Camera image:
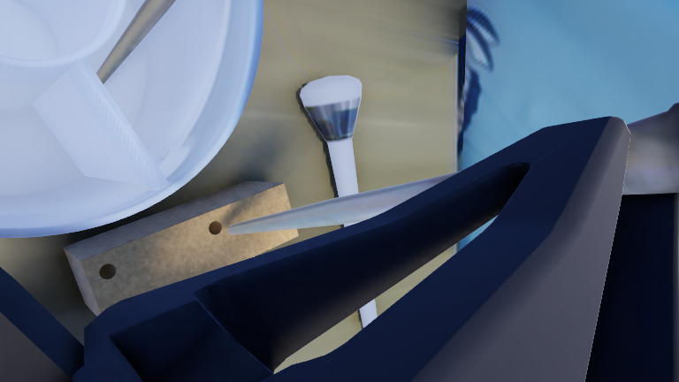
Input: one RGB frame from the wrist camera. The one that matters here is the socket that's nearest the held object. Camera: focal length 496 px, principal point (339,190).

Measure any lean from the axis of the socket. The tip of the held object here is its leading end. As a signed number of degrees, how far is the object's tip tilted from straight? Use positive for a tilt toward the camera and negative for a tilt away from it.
-4°

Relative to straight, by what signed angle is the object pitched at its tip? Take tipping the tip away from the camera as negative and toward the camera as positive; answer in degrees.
-4°

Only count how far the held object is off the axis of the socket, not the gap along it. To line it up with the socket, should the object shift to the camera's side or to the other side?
the other side

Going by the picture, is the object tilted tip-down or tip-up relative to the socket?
tip-down

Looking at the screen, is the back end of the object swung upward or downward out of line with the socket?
upward

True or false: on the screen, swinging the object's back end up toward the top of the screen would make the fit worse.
True
